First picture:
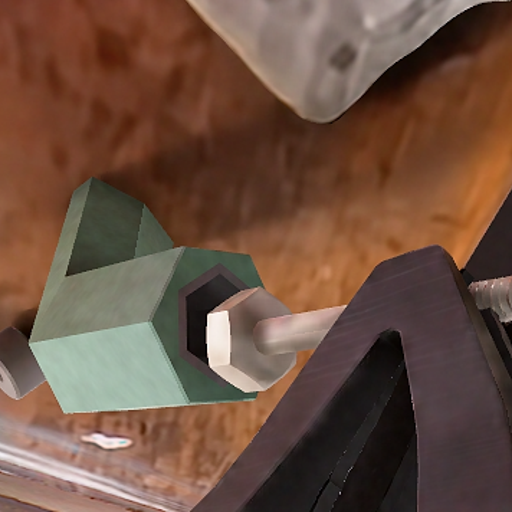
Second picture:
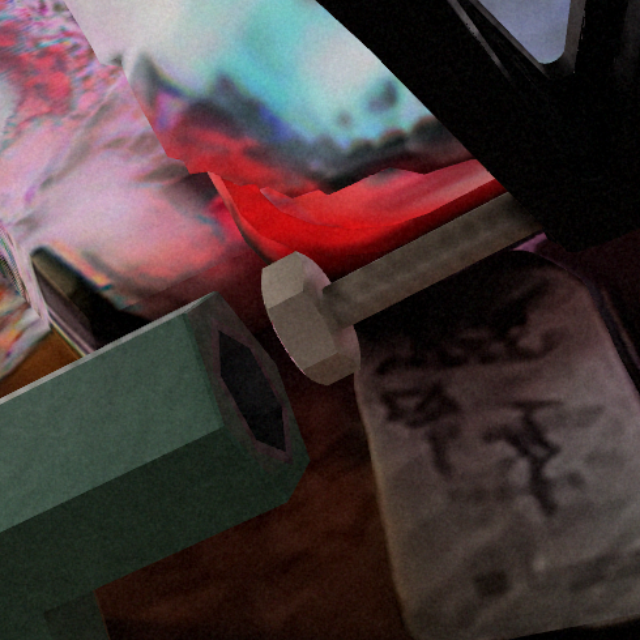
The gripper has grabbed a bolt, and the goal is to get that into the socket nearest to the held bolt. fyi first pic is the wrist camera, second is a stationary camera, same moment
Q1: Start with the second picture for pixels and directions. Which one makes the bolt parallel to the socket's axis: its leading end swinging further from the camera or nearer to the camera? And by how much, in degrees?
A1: 1 deg further
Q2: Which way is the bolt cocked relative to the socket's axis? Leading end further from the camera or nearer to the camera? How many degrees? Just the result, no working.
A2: 1 deg nearer
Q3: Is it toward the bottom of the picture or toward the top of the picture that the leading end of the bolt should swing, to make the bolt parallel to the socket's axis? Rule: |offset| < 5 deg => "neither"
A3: neither
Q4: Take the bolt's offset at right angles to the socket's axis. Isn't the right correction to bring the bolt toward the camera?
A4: No
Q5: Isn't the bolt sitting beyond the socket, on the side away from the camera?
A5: No
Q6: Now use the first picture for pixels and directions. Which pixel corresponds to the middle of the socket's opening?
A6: (221, 324)
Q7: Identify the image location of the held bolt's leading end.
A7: (240, 341)
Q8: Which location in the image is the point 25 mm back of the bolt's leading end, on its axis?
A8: (350, 324)
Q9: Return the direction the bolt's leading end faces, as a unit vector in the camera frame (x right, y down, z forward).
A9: [-0.74, 0.19, 0.65]
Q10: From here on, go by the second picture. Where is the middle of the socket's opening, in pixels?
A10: (252, 392)
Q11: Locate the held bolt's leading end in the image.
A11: (290, 330)
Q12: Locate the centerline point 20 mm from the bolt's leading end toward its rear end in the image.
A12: (428, 259)
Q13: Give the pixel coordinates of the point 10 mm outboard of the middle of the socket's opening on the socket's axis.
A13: (319, 360)
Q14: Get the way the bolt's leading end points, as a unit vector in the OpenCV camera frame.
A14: [-0.89, 0.43, 0.18]
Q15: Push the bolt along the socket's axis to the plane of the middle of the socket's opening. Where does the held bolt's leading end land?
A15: (230, 359)
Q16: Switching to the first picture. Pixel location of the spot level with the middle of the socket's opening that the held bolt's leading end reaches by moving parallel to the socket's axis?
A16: (205, 346)
